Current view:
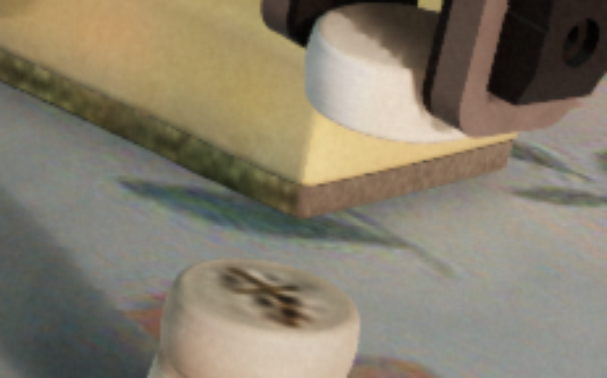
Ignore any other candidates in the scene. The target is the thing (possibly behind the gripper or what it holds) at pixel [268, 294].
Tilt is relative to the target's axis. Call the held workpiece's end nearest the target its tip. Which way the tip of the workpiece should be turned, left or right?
It should be turned to the left.
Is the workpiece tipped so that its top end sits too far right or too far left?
left
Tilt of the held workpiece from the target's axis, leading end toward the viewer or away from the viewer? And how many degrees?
Away, 4.1°
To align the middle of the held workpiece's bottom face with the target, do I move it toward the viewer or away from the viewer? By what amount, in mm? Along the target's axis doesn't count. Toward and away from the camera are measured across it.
Toward, 11.5 mm
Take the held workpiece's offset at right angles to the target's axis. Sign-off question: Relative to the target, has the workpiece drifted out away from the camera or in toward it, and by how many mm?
Out away from the camera, 11.5 mm
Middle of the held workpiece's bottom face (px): (396, 107)
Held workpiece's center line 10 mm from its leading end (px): (408, 36)
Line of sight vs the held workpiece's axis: 66.9°
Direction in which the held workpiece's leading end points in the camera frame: [-0.19, 0.90, 0.40]
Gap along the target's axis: 24.3 mm
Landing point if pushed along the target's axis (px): (356, 277)
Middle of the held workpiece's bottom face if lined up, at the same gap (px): (306, 118)
